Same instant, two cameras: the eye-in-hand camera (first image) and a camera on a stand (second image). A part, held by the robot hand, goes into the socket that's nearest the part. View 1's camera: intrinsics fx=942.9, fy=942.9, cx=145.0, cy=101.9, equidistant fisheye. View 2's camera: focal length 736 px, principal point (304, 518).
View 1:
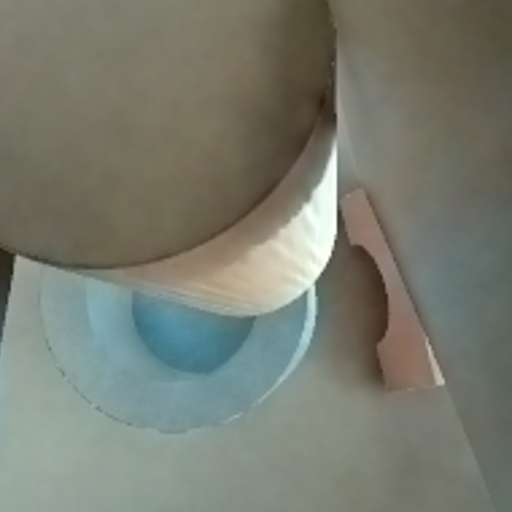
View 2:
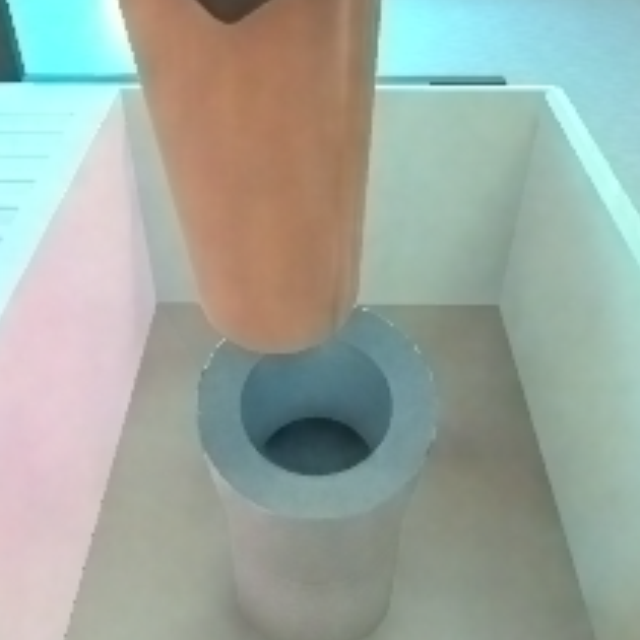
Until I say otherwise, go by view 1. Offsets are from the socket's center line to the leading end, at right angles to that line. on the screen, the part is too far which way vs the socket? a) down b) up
b

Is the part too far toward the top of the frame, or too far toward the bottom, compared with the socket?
Too far toward the top

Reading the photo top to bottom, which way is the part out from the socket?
Toward the top

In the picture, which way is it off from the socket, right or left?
right
